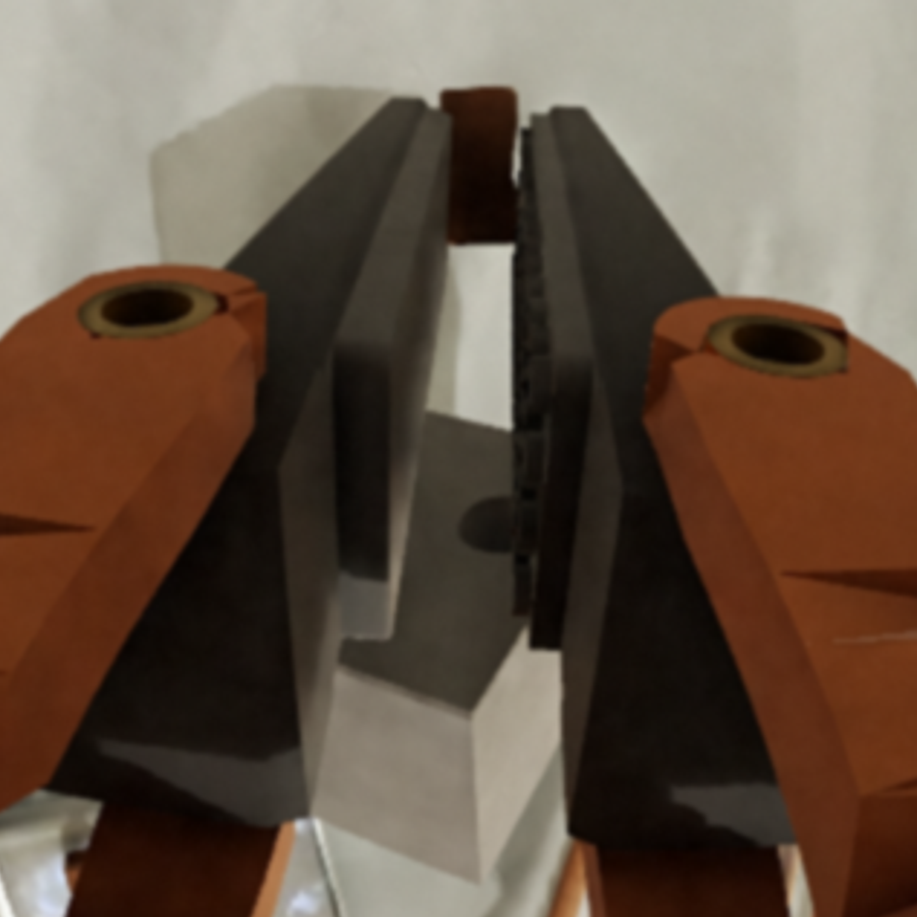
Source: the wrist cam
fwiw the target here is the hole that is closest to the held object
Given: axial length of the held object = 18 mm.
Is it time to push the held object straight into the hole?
Not yet. Swing the held object's back end 15° to the near side, pivoting on its leading end. Move the held object 1.8 mm right and 9.1 mm to the near side. Then push it straight in.
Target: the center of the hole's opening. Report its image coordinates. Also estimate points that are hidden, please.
(505,523)
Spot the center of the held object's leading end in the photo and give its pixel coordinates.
(483,245)
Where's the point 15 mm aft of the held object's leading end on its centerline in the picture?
(479,110)
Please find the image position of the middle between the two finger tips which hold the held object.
(482,201)
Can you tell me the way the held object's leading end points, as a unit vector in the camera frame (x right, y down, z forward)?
[0.03, 0.98, 0.21]
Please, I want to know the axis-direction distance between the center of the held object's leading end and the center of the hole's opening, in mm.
32.3 mm
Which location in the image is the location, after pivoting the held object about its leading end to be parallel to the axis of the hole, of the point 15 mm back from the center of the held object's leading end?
(480,116)
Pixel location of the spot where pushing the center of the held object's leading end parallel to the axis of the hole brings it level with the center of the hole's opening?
(489,478)
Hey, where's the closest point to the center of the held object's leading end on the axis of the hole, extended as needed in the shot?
(501,281)
